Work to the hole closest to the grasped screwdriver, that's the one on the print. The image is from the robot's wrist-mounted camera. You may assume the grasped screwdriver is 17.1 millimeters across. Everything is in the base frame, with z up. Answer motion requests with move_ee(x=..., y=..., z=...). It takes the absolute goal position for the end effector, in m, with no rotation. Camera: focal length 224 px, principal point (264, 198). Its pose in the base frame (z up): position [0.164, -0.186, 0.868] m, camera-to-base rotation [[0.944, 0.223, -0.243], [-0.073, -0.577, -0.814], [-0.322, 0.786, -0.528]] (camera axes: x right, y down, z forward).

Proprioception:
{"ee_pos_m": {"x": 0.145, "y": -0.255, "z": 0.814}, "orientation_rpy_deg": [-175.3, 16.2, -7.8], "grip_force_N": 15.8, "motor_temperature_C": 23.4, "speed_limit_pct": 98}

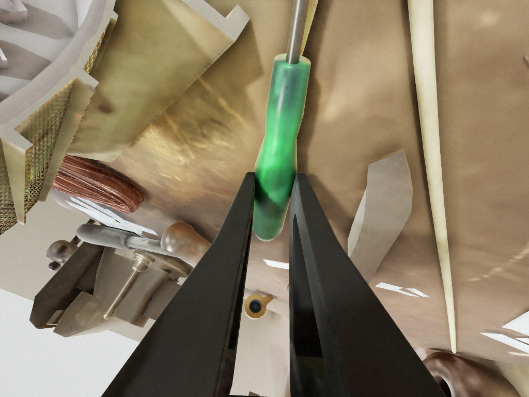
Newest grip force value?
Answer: 15.8 N
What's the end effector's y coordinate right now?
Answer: -0.255
